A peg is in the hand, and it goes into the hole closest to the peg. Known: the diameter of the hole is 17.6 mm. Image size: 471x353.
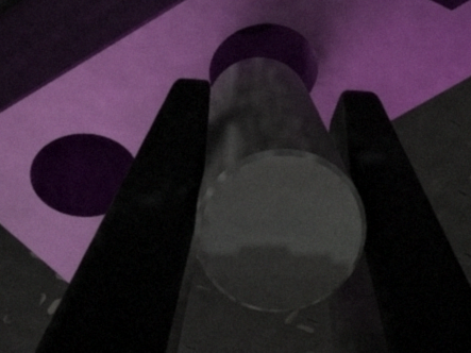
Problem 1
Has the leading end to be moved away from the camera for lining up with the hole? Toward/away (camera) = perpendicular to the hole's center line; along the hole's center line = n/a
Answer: no
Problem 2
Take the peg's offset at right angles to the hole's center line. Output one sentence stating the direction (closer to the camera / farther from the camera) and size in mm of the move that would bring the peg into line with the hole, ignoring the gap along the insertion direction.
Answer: Move it 3.2 mm closer to the camera.
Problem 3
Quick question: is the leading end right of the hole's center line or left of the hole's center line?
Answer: left
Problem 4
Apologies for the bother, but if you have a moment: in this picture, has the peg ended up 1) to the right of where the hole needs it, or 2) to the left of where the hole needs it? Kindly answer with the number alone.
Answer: 2
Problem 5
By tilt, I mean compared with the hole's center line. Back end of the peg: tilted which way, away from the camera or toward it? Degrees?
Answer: Toward the camera, 20.1°
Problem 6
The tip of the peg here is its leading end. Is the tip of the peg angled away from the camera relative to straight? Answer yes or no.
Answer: yes
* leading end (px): (258, 107)
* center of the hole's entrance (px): (264, 72)
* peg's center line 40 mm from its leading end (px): (275, 198)
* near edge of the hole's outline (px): (255, 24)
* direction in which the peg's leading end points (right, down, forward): [-0.11, -0.16, 0.98]
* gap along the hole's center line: 4.7 mm
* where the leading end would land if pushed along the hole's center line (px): (255, 90)
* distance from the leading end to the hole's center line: 3.7 mm
